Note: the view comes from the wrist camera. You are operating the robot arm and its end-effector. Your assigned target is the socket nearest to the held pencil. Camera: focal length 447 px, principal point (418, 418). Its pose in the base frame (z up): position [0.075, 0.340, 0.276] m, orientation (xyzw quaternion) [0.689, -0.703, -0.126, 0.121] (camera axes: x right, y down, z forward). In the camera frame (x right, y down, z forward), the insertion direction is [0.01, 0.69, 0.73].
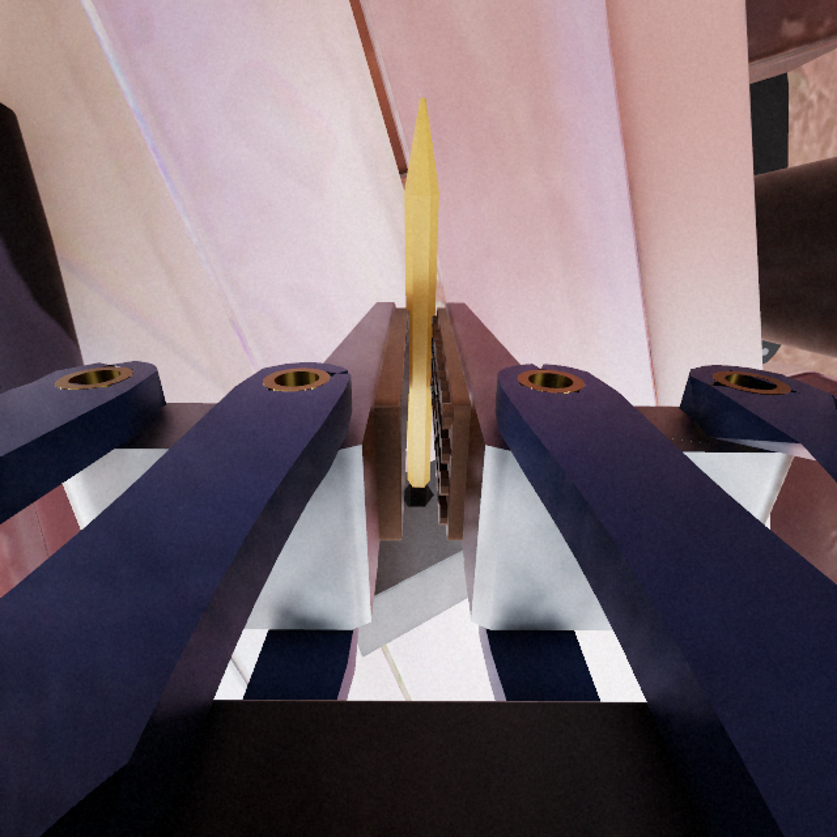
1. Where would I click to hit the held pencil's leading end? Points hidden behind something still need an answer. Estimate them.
(418, 479)
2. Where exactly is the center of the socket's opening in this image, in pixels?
(417, 494)
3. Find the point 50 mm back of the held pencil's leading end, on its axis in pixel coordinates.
(420, 322)
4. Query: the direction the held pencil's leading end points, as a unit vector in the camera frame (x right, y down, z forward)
[-0.01, 0.78, 0.63]
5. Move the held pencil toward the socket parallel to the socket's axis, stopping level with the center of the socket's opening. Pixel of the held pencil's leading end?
(418, 494)
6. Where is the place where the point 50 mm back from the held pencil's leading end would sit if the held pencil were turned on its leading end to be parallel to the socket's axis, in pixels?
(417, 339)
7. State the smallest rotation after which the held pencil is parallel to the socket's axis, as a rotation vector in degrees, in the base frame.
[0, -8, 1]
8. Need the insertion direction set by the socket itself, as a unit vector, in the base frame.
[-0.90, 0.01, -0.45]
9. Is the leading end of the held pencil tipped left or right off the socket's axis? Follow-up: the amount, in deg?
Left, 1°
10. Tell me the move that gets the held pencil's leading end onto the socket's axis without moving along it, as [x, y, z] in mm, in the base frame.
[0.0, 0.4, 0.1]
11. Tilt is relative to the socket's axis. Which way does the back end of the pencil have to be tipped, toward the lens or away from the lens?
Toward the lens
